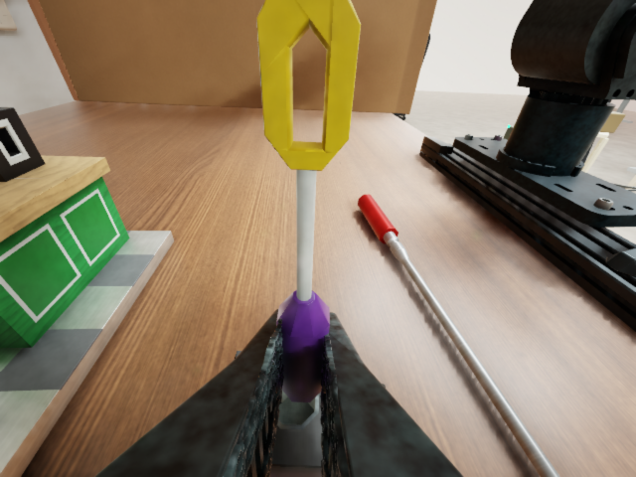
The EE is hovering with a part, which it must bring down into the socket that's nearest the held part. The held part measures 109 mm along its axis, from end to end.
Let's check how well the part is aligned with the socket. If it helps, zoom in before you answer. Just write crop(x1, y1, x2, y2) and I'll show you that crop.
crop(210, 280, 400, 470)
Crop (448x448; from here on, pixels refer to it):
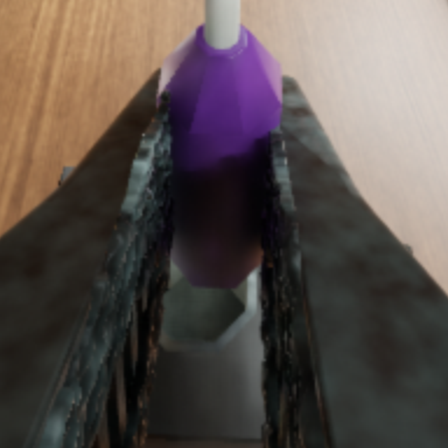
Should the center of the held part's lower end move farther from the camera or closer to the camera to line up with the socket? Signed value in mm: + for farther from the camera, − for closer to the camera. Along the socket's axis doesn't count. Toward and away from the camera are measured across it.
-1.8
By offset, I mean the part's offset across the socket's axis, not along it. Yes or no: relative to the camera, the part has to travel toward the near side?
Yes
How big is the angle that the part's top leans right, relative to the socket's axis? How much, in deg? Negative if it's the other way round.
0
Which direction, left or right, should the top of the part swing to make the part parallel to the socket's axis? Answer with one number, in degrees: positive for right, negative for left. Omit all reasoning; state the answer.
0
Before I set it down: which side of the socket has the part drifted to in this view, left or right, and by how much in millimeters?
Right, 3.1 millimeters
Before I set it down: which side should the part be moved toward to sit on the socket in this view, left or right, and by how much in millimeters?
Left, 3.1 millimeters
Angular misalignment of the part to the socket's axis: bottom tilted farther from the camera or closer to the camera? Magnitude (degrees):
1° closer
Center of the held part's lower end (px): (217, 242)
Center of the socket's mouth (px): (197, 282)
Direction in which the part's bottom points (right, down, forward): [-0.04, 0.83, 0.56]
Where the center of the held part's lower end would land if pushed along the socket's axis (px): (216, 270)
